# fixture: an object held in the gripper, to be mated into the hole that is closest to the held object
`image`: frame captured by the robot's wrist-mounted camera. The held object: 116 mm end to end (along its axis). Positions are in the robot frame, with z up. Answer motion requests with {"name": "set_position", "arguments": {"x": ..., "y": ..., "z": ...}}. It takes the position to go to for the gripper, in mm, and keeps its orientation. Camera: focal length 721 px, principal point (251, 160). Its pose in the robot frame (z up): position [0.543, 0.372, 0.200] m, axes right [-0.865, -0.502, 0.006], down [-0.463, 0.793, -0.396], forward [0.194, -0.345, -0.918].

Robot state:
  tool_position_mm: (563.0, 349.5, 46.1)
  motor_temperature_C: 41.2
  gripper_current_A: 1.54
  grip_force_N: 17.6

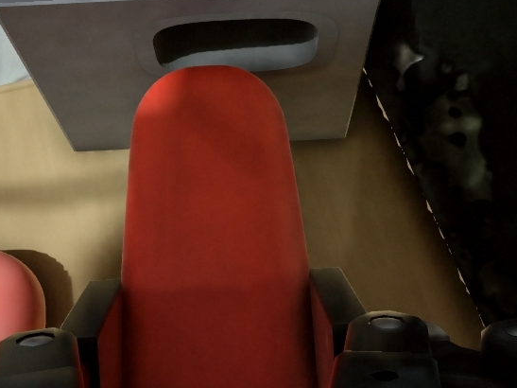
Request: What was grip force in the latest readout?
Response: 17.6 N

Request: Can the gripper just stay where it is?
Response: {"name": "set_position", "arguments": {"x": 563.0, "y": 349.5, "z": 46.1}}
